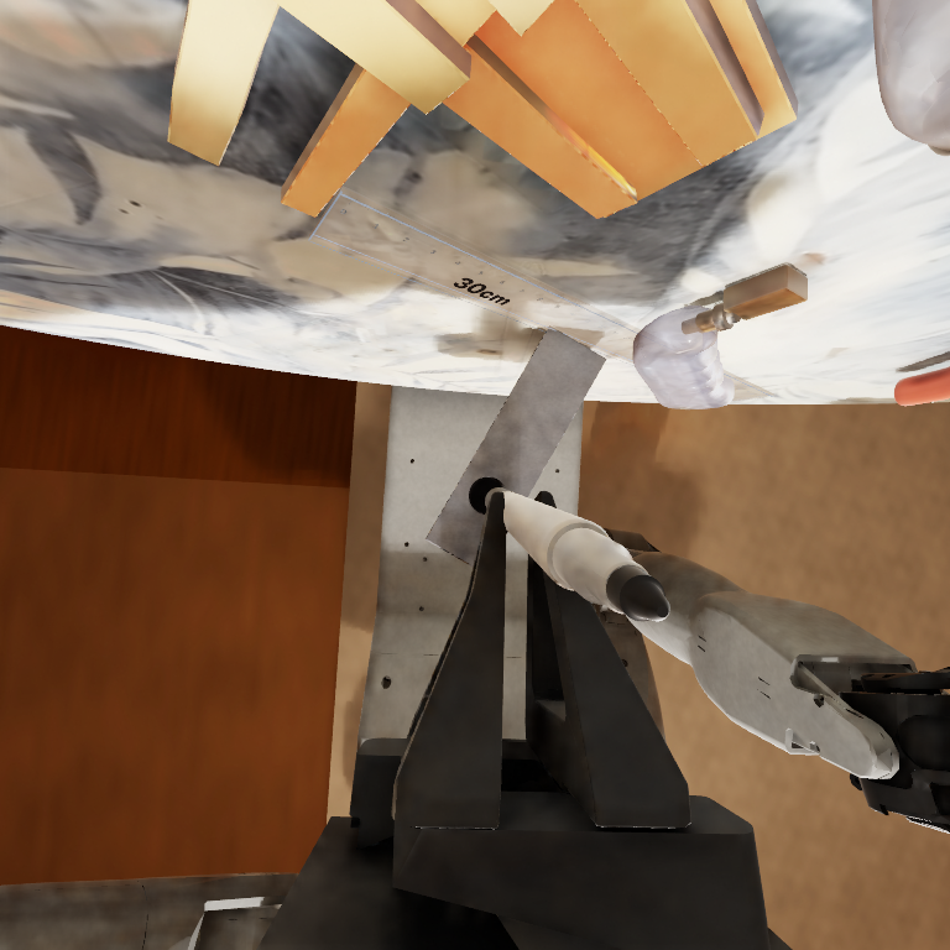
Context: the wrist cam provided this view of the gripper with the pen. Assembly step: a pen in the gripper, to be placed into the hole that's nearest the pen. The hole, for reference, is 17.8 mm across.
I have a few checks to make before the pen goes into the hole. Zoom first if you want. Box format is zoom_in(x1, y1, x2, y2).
zoom_in(420, 440, 550, 570)
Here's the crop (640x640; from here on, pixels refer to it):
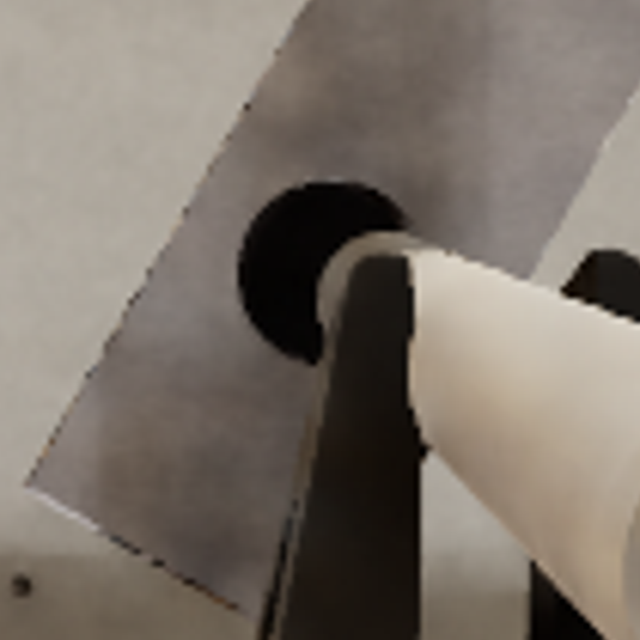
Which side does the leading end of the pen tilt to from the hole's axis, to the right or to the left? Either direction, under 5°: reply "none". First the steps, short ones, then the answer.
Leading end at (382, 298)
50 mm back along its center line: (468, 356)
If it were straight, that would be at (453, 325)
The difference has a component of 14.7 px to the right
At about 15.13 px/mm, that's 14.7 / 15.13 = 1.0 mm
Its tail end leans asin(1.0 / 50) = 1° that way, so its leading end points to the left
=> none
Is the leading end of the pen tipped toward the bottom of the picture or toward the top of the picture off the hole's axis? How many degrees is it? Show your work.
Leading end at (382, 298)
50 mm back along its center line: (468, 356)
If it were straight, that would be at (453, 325)
The difference has a component of 31.8 px toward the bottom of the picture
At about 15.22 px/mm, that's 31.8 / 15.22 = 2.1 mm
Its tail end leans asin(2.1 / 50) = 2° that way, so its leading end points toward the top of the picture
=> 2° up
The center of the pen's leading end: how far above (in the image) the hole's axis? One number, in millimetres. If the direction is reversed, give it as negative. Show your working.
Leading end at (382, 298), hole at (331, 272)
Gap along the axis ≈ 10.5 mm
Pushed straight in, it lands at (372, 294)
Its miss has a component of 22.0 px toward the bottom of the picture
Scale that way ≈ 10.57 px/mm
Offset = 22.0 / 10.57 = 2.1 mm
=> -2.1
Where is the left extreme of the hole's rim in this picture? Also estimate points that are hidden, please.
(237, 272)
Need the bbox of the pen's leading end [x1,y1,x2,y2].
[316, 232, 448, 365]
